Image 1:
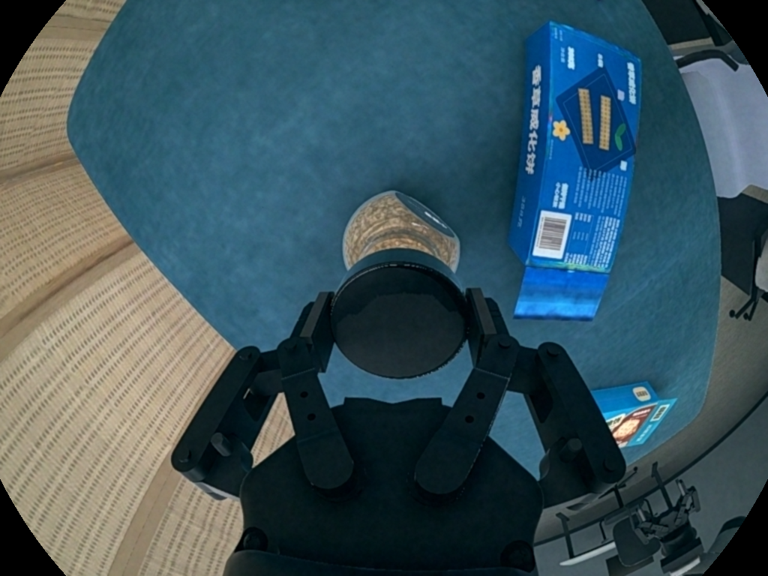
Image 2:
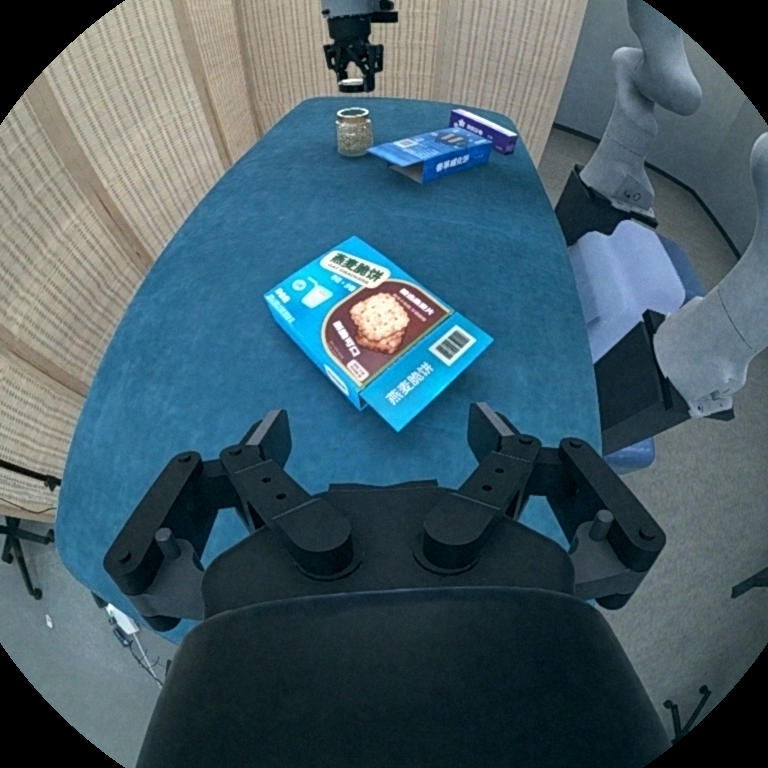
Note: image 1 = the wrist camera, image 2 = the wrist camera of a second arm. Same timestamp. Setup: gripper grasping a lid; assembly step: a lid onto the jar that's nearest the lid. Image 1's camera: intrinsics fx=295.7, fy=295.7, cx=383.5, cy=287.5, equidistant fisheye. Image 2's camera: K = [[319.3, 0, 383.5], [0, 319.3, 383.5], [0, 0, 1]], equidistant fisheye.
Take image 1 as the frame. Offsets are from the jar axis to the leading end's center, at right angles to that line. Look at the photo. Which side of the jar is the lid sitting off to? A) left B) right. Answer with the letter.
B
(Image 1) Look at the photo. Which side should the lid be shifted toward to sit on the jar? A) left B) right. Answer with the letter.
A
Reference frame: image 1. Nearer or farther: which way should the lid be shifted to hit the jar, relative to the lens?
Farther
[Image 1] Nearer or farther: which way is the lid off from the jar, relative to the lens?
Nearer
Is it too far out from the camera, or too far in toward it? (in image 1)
Too far in toward the camera, 7 mm.
